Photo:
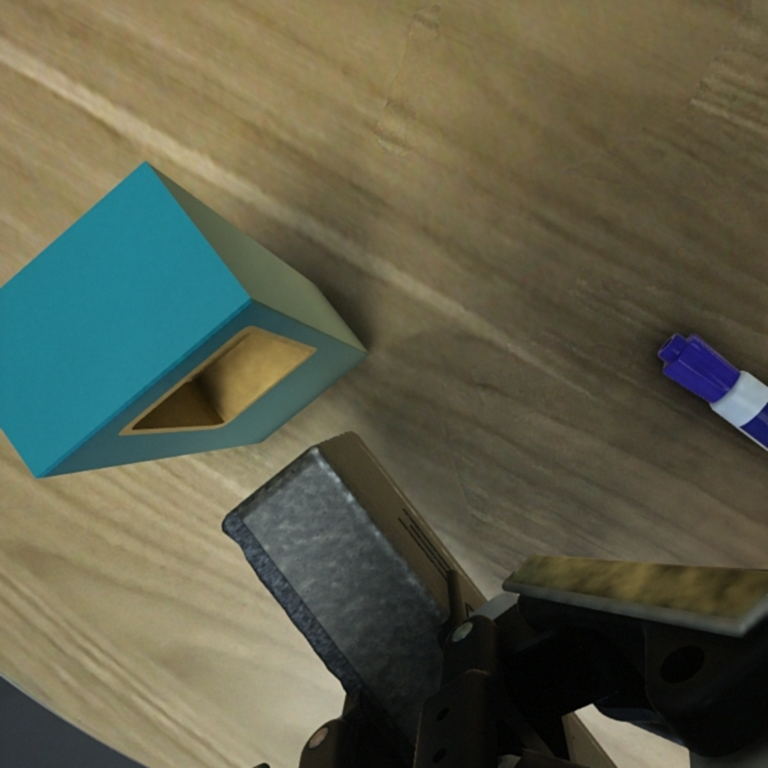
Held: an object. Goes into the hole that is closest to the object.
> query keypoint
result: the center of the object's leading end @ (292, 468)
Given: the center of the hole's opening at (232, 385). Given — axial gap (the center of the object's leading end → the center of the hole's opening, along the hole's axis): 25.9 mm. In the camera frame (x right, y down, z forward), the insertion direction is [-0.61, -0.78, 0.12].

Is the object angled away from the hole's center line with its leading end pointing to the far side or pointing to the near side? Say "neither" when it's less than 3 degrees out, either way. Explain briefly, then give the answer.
Leading end at (292, 468)
50 mm back along its center line: (410, 621)
If it were straight, that would be at (409, 624)
The difference has a component of 1.4 px to the far side
At about 0.72 px/mm, that's 1.4 / 0.72 = 1.9 mm
Its tail end leans asin(1.9 / 50) = 2° that way, so its leading end points to the near side
Answer: neither
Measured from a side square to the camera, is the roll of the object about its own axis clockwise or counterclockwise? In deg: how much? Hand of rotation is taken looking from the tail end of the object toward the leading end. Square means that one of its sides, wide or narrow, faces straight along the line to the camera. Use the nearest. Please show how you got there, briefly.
Across its leading end, its midline runs from (250, 502) to (335, 433)
Square to the camera, that would run from (247, 503) to (337, 434)
So it's rolled about 17° counterclockwise
Answer: Counterclockwise, 17 degrees
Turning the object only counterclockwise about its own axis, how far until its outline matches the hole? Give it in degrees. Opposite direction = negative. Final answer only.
-1
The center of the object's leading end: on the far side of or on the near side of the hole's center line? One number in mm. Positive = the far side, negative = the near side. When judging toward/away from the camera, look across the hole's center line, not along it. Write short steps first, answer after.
Leading end at (292, 468), hole at (232, 385)
Gap along the axis ≈ 25.9 mm
Pushed straight in, it lands at (235, 391)
Its miss has a component of 6.0 px to the far side
Scale that way ≈ 0.94 px/mm
Offset = 6.0 / 0.94 = 6.4 mm
Answer: 6.4
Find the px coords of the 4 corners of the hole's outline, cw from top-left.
(126, 431), (246, 331), (311, 352), (223, 424)
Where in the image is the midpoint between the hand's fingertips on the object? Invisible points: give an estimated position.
(429, 634)
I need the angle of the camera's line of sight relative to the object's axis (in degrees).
86 degrees
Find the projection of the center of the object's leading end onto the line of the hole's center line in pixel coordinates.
(292, 465)
